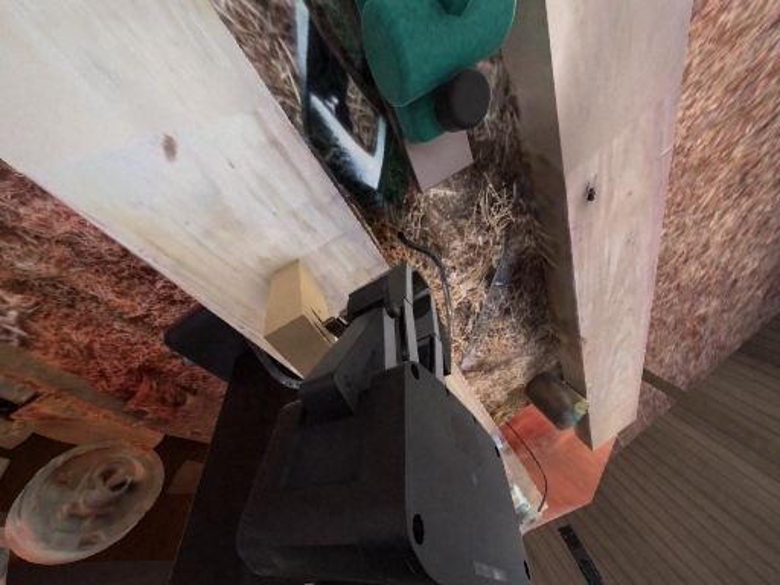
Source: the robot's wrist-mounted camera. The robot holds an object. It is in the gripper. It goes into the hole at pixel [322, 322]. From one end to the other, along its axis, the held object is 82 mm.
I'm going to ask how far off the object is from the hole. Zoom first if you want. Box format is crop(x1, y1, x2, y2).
crop(280, 250, 450, 420)
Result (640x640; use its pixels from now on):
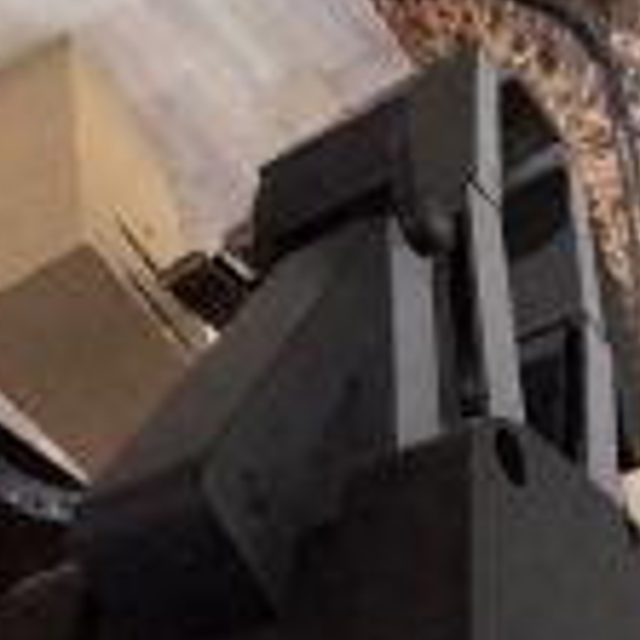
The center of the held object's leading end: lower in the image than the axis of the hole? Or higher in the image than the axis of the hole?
lower
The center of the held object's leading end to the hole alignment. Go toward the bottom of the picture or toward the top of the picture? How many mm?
up, 12 mm
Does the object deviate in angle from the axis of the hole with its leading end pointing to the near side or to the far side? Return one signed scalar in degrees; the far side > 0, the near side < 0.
21
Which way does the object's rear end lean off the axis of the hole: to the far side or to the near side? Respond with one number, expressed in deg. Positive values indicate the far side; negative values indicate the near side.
-21
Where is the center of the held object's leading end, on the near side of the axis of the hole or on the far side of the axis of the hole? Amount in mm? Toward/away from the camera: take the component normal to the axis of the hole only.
Unclear from this view: somewhere between 9 mm to the near side and 14 mm to the far side. A closer look or another angle would help.
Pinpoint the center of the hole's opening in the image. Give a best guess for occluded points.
(158,274)
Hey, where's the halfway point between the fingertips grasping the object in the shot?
(469,153)
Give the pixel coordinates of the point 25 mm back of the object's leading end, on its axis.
(299,258)
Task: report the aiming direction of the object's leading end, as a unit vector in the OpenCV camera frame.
[-0.82, 0.49, 0.29]
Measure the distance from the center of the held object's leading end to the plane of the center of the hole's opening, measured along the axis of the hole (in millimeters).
3 mm
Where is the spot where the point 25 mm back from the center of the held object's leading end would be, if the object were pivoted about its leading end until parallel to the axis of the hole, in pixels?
(309,252)
